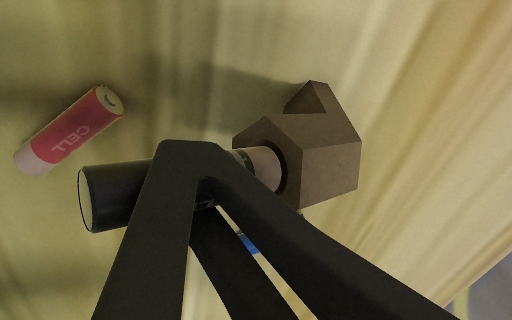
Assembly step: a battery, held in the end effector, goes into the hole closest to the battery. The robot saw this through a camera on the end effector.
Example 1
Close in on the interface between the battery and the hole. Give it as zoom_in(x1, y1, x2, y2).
zoom_in(90, 30, 340, 280)
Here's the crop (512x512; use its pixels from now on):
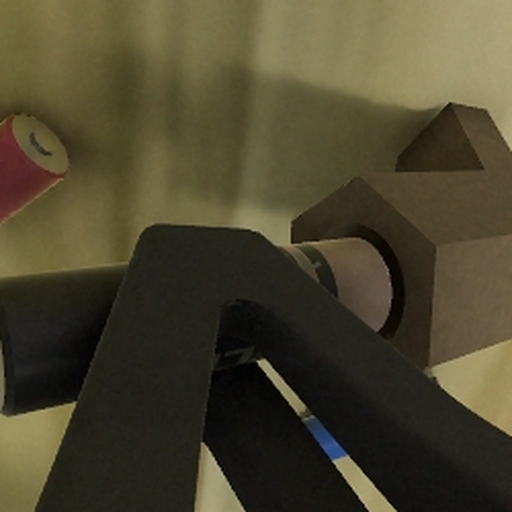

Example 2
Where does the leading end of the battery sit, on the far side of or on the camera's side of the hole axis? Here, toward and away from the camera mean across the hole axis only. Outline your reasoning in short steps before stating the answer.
Leading end at [366, 285], hole at [354, 287]
Gap along the axis ≈ 1.3 mm
Pushed straight in, it lands at [372, 284]
Its miss has a component of 18.8 px towards the camera
Scale that way ≈ 4.85 px/mm
Offset = 18.8 / 4.85 = 3.9 mm
Answer: camera's side

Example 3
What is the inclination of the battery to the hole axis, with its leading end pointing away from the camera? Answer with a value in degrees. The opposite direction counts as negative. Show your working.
If it were straight, the battery would be seen about 43° from end-on
It's seen about 50° from end-on
Its back end leans 50 - 43 = 7° away from the camera, so its leading end points towards the camera
Answer: -7

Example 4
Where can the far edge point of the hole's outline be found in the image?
[311, 296]

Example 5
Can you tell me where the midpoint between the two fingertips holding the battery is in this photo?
[183, 280]

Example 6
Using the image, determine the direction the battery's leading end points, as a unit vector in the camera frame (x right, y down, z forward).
[0.79, -0.11, 0.61]

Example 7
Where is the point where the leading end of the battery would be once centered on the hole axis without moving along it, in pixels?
[348, 289]
